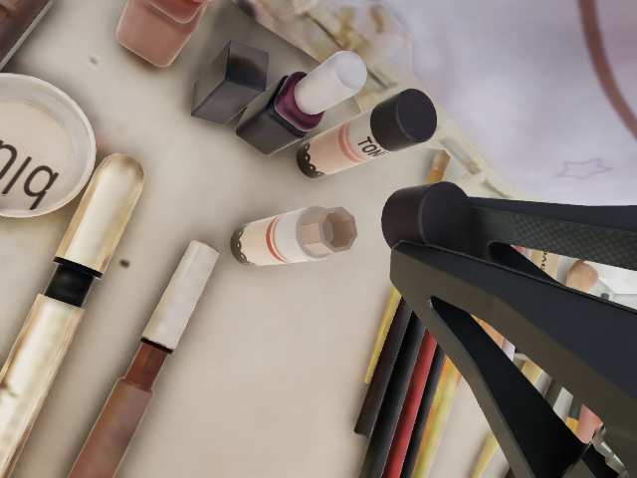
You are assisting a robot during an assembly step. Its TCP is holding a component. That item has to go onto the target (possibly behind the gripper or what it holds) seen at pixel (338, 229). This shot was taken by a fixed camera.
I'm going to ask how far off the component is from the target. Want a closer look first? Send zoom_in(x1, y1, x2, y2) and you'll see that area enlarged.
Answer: zoom_in(270, 110, 480, 320)
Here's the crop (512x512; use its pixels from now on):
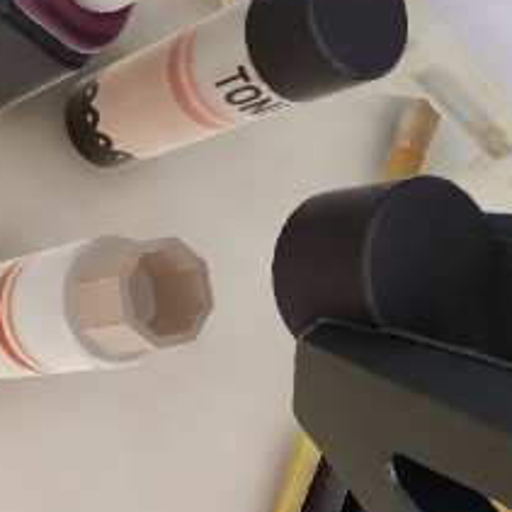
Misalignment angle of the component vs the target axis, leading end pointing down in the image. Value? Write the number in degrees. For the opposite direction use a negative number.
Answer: -3
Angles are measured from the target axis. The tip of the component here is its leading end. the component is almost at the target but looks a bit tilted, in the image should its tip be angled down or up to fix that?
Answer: its tip should be angled down.
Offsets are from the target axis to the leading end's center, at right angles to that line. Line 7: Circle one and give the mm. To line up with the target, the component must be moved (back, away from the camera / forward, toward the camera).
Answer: Forward, toward the camera, 5.3 mm
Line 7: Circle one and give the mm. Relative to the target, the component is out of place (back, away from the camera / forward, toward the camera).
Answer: Back, away from the camera, 5.3 mm
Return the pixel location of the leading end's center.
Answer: [336, 276]
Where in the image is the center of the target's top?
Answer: [167, 292]
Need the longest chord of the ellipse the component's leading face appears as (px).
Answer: 170
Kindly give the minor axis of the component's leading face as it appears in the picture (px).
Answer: 132
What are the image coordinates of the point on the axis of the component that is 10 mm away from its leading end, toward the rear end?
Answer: [397, 271]
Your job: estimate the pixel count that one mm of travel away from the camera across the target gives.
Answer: 6.3
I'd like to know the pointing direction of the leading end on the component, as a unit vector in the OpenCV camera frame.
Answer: [-0.50, 0.02, 0.87]
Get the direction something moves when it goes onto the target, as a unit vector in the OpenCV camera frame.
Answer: [-0.51, 0.08, 0.86]
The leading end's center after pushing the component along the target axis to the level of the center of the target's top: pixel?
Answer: [201, 298]
